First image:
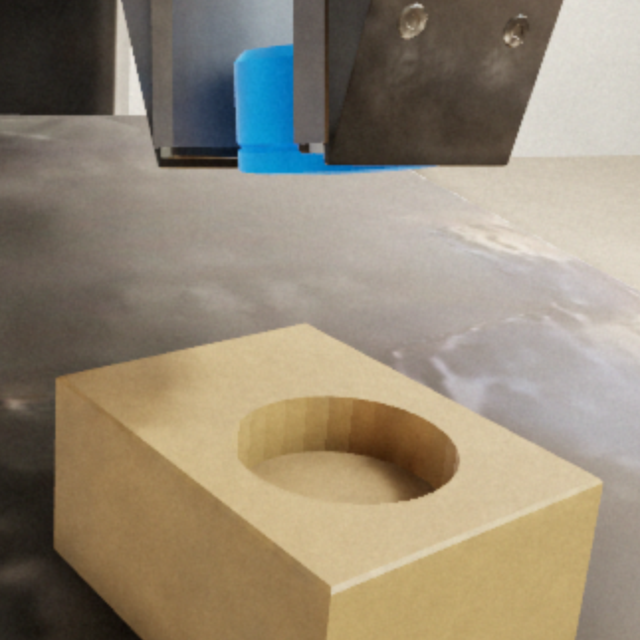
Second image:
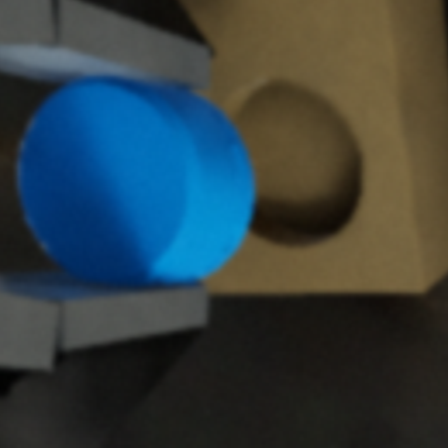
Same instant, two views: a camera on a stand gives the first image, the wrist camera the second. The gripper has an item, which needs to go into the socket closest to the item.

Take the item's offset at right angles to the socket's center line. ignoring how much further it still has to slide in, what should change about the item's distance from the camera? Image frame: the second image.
make it farther
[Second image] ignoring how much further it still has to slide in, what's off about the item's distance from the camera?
it's too close
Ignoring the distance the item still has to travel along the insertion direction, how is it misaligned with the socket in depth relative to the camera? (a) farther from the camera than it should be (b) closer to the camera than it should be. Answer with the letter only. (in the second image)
b
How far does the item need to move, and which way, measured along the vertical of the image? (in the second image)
4 mm toward the bottom
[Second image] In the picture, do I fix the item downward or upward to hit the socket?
Fix it downward in the picture.
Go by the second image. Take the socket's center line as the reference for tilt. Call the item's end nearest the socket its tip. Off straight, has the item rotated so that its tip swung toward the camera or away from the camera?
Away from the camera
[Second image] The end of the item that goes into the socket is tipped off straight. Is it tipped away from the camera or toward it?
away
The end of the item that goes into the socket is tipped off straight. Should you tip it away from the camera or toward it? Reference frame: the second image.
toward
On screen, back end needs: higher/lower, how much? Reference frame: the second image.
Lower, 12°
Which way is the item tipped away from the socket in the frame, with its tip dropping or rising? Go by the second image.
dropping
